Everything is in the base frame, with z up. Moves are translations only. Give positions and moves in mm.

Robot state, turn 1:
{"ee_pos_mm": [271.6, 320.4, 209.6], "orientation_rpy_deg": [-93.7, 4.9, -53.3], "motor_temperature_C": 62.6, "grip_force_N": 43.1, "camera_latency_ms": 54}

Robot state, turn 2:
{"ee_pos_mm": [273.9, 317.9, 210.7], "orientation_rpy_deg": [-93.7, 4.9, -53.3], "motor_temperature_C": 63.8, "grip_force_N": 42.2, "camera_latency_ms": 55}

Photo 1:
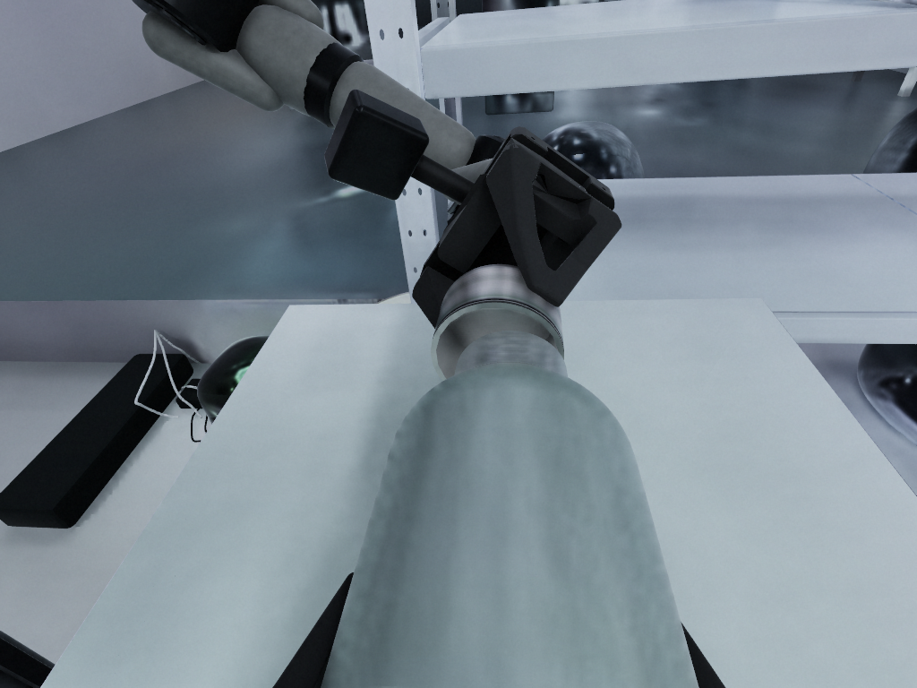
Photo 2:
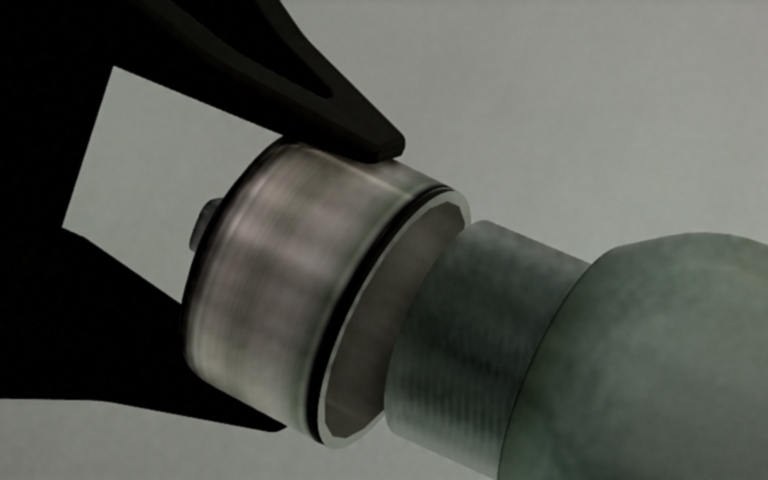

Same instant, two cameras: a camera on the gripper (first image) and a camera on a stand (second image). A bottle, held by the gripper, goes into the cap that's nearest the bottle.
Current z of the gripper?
210.7
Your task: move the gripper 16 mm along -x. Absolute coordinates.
[257.9, 317.9, 210.7]
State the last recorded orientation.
[-93.7, 4.9, -53.3]
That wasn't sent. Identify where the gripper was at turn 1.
[271.6, 320.4, 209.6]
